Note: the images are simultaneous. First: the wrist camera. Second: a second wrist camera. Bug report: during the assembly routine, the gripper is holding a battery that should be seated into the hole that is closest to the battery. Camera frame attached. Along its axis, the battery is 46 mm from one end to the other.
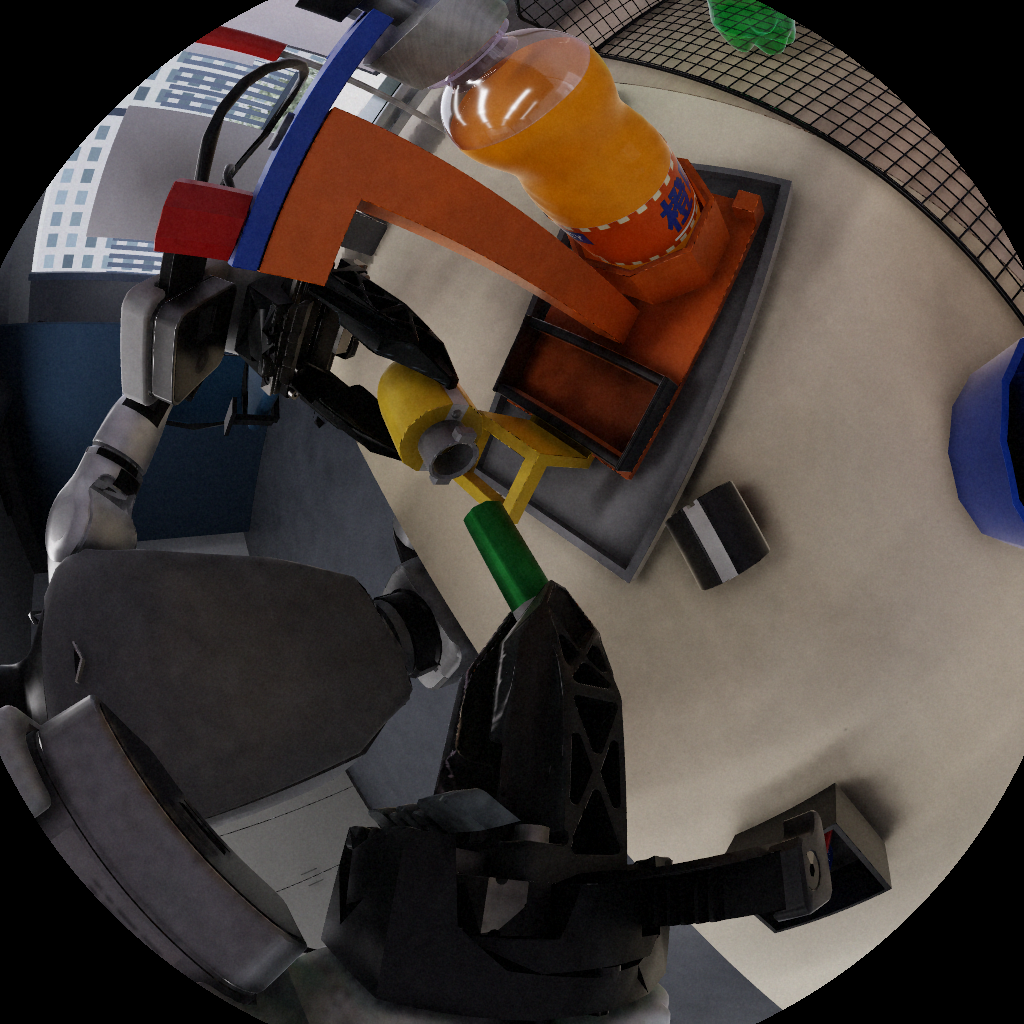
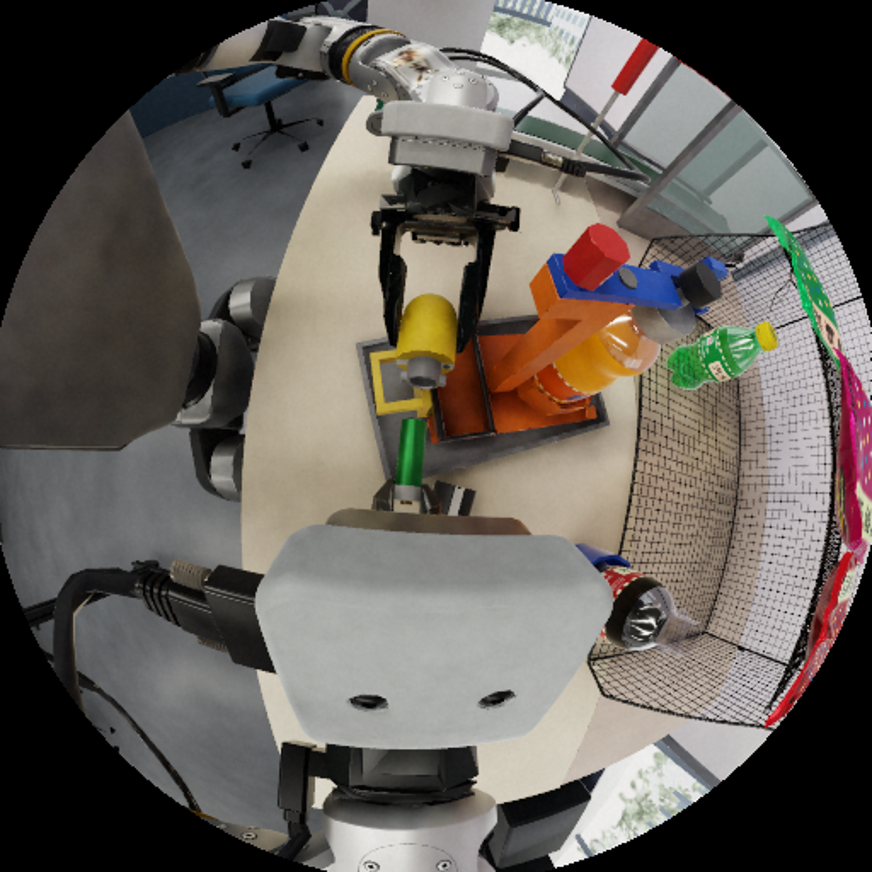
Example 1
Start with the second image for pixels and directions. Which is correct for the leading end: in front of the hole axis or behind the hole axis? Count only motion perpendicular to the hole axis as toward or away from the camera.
behind
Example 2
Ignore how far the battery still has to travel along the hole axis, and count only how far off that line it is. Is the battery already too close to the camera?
No
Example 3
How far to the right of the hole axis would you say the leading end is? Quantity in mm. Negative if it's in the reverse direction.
-2
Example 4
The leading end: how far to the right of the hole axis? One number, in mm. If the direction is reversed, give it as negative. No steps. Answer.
-2
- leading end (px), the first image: [482, 512]
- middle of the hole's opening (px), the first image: [454, 461]
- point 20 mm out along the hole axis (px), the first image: [478, 503]
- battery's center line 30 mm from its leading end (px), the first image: [524, 587]
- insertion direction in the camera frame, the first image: [-0.47, -0.76, 0.44]
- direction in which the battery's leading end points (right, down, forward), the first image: [-0.46, -0.76, 0.45]
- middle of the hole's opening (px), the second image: [422, 383]
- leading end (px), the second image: [414, 421]
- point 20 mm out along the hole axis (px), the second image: [419, 416]
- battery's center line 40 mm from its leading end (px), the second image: [407, 493]
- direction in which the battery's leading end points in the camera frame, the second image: [0.09, -0.97, 0.21]
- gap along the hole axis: 22 mm
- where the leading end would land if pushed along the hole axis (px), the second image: [418, 383]
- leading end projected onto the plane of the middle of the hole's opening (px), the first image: [456, 466]
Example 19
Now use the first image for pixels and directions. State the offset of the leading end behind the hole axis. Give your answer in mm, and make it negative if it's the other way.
3
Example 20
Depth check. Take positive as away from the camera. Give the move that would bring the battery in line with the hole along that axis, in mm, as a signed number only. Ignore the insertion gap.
-3
